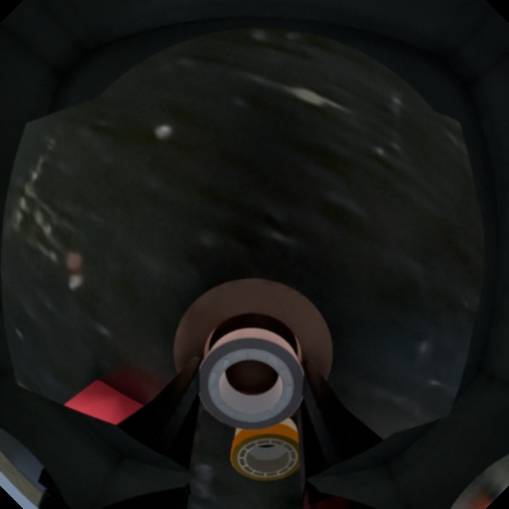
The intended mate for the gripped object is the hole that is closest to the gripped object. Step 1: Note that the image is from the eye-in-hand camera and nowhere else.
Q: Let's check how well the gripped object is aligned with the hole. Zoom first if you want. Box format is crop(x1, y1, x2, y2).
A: crop(160, 280, 330, 450)
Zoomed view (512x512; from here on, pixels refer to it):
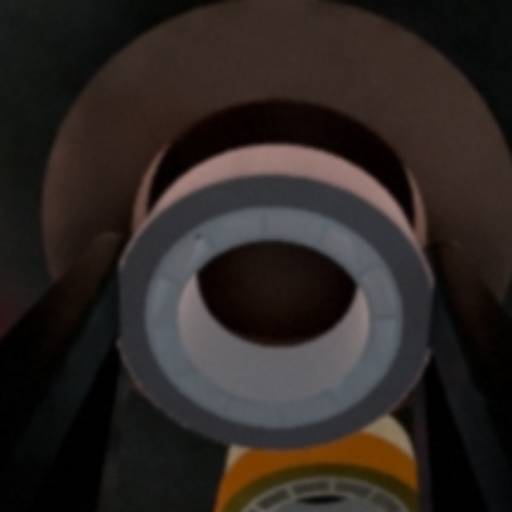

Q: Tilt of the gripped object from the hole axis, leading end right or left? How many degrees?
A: 0.0 degrees

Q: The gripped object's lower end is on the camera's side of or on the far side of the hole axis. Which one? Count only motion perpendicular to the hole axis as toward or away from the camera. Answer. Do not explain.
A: far side

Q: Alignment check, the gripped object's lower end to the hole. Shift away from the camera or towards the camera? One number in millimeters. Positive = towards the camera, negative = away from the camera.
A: 6.1

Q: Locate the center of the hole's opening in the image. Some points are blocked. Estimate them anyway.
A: (278, 241)

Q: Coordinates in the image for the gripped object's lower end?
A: (277, 278)

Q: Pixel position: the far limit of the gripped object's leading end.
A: (266, 394)

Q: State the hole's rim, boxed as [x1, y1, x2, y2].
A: [132, 98, 425, 366]

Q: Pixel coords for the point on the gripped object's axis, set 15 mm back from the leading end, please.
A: (273, 318)

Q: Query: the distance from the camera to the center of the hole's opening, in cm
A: 11.4 cm

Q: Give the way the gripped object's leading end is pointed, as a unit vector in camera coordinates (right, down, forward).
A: [0.02, 0.11, 0.99]

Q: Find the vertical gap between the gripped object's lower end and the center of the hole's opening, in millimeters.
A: 0.6 mm

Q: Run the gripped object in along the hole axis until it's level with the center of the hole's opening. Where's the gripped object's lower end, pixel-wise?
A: (277, 276)

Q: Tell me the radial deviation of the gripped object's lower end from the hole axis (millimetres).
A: 6.1 mm
